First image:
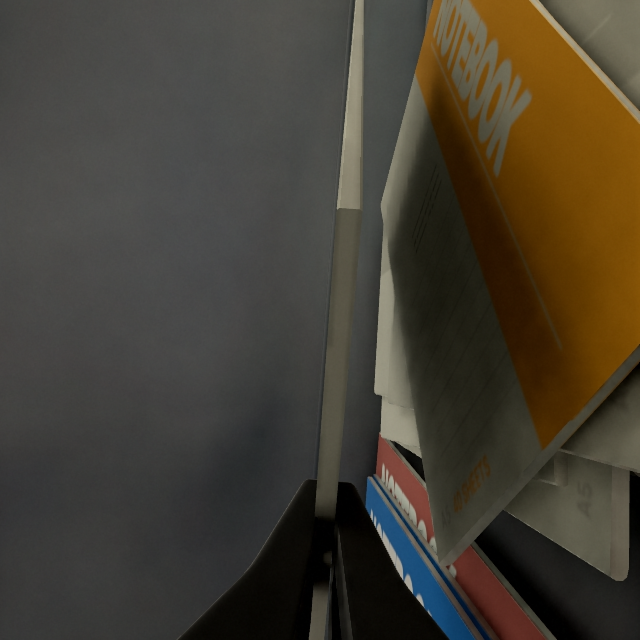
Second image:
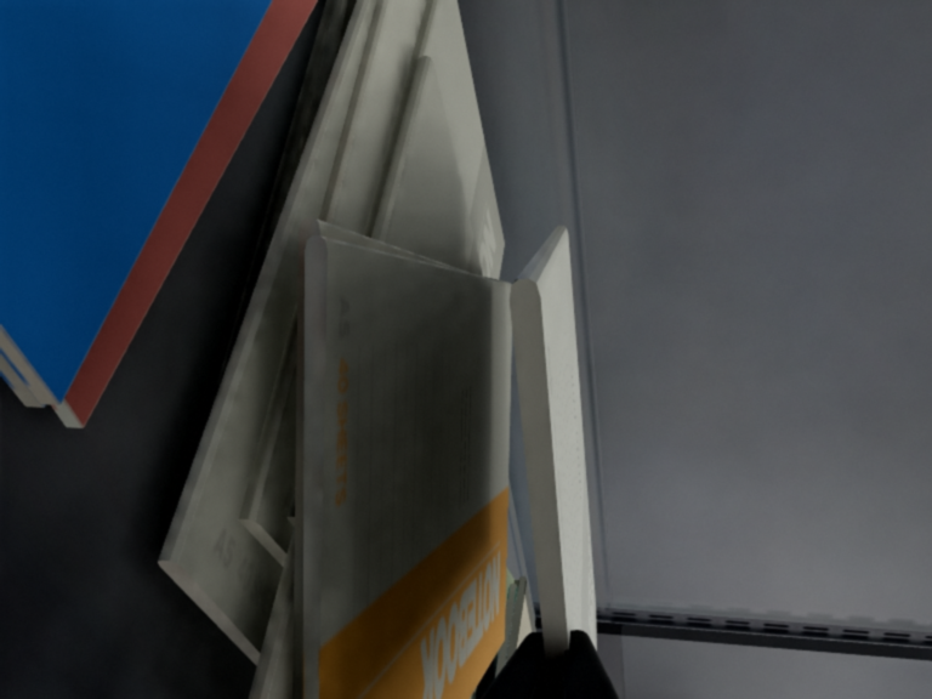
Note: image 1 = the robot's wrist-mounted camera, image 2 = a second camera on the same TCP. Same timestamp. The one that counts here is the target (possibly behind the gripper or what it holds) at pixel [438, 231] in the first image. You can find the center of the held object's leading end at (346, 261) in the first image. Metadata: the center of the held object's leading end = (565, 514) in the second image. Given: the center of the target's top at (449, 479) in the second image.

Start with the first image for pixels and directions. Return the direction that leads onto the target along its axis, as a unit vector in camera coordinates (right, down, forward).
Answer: [0.99, 0.07, 0.10]

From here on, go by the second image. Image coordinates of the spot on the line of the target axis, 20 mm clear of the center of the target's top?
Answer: (517, 482)

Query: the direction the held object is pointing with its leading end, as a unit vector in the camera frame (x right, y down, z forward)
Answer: [-0.99, 0.09, 0.14]

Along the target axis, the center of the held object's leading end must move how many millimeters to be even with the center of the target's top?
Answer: 36.7 mm

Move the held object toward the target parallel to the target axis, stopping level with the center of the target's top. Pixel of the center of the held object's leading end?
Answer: (426, 506)

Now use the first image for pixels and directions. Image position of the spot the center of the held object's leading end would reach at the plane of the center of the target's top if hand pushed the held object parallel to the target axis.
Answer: (454, 269)

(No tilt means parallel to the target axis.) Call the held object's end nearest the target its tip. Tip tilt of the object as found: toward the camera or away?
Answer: As found, the tip is tilted 8° toward the camera.

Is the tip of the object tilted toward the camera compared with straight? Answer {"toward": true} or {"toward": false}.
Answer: {"toward": true}

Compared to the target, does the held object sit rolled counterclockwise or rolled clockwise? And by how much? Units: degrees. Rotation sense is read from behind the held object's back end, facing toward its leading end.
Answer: 8° counterclockwise

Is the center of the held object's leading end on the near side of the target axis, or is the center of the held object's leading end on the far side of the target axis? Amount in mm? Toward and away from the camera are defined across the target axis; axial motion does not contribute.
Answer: 21.7 mm to the near side

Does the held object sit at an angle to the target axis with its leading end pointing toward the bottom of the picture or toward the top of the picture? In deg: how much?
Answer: 1° up

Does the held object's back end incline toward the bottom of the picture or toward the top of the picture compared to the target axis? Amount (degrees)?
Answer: 1° down

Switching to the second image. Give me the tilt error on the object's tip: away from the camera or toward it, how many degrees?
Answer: Toward the camera, 4°

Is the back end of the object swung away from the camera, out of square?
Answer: Yes

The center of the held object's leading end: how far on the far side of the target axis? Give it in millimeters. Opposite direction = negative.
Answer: -24.0

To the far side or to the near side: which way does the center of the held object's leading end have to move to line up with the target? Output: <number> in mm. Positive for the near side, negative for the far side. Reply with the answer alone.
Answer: -24.0
